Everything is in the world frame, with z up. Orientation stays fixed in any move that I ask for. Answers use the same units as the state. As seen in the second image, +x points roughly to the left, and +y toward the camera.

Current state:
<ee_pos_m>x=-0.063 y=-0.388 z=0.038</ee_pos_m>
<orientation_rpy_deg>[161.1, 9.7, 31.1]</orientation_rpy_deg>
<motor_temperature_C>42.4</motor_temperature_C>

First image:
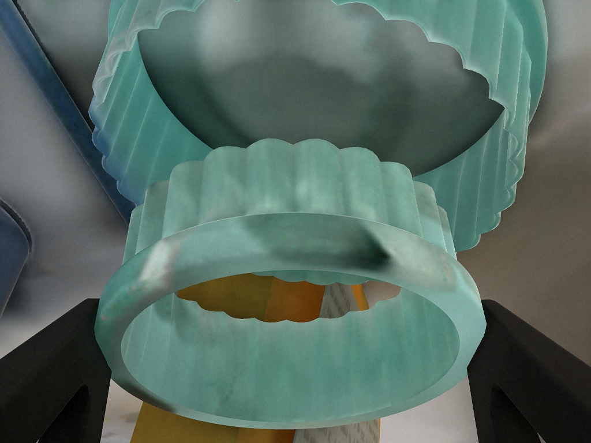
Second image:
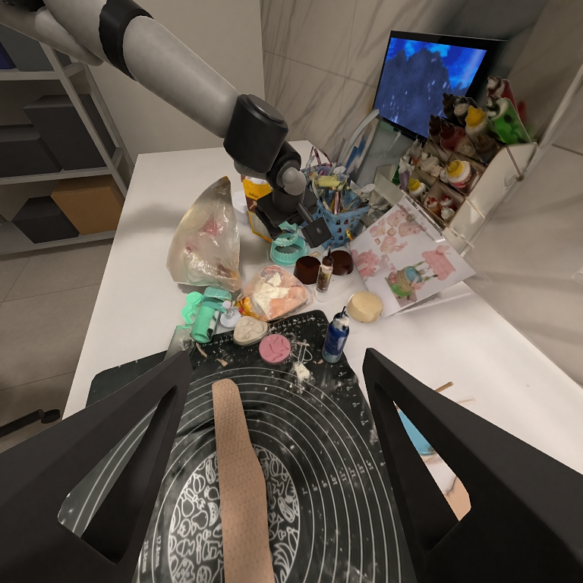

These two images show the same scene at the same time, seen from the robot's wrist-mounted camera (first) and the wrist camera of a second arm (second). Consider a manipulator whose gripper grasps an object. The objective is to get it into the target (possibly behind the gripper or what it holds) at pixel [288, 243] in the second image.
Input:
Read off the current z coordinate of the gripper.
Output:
0.038 m
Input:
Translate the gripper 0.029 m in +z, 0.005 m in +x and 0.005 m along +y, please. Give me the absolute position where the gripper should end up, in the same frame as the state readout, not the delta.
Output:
x=-0.058 y=-0.383 z=0.067
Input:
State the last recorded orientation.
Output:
[161.1, 9.7, 31.1]
